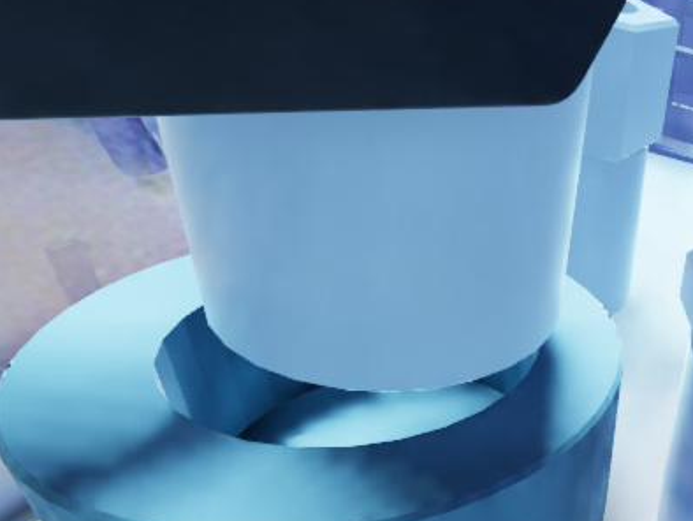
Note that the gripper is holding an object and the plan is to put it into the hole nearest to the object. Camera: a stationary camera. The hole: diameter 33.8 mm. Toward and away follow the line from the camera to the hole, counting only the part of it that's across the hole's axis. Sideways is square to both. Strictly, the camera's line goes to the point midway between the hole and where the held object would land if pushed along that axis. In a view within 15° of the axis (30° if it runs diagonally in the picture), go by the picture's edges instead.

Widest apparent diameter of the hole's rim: 388 px
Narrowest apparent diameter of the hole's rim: 183 px
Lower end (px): x=404, y=297
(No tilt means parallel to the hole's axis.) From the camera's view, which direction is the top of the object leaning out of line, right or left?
Right
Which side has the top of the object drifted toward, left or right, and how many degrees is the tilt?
Right, 3°
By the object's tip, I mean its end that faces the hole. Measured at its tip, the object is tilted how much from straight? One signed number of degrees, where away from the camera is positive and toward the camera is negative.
+4°
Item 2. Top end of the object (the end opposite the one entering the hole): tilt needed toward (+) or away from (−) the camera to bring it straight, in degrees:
-4°
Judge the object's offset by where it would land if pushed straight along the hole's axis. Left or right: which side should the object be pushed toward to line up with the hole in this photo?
left
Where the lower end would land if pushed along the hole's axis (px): x=409, y=340
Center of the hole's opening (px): x=372, y=337
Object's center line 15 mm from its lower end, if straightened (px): x=389, y=159
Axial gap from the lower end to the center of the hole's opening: 5 mm
